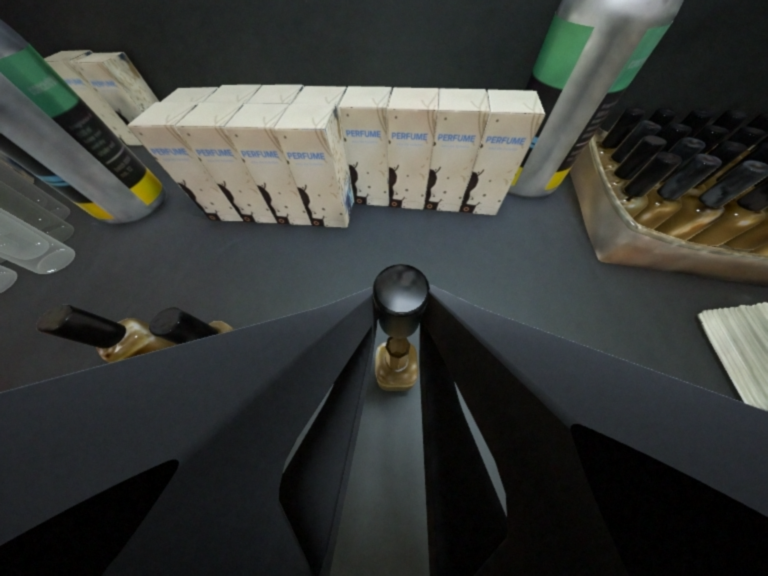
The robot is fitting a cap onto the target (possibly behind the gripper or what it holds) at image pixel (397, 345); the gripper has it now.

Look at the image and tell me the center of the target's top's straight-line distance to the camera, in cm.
11.1 cm
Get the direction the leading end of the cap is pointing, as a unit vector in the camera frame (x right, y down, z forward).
[0.04, 0.41, 0.91]
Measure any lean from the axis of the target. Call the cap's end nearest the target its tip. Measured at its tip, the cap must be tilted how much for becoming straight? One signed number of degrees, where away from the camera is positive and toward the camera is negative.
-7°
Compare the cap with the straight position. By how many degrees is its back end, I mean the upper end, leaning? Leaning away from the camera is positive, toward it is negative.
-7°
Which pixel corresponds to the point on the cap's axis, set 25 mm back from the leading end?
(400, 294)
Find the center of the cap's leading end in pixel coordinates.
(399, 318)
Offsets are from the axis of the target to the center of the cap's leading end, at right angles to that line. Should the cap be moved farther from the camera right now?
No
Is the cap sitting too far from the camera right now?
Yes
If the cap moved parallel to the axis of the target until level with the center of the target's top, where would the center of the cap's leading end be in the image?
(397, 339)
